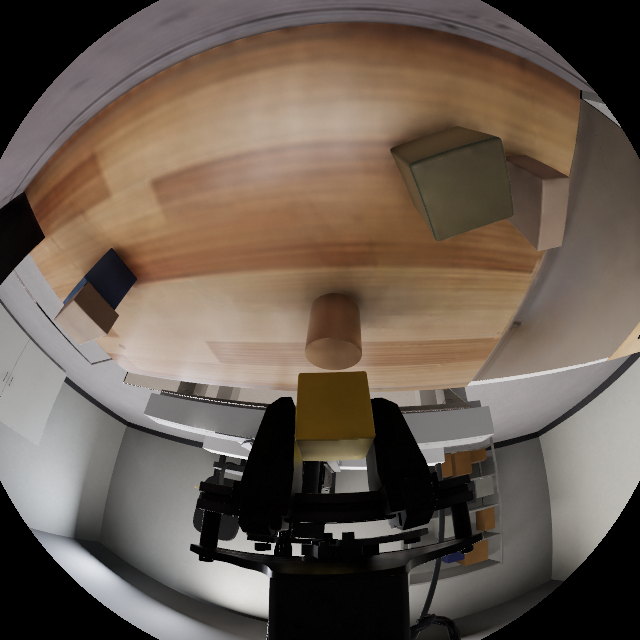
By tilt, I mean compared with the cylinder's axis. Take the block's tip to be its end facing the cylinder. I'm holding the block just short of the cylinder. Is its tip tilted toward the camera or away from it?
Away from the camera.
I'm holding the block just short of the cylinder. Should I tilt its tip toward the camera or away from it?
Toward the camera.
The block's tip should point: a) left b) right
b
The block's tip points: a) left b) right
a
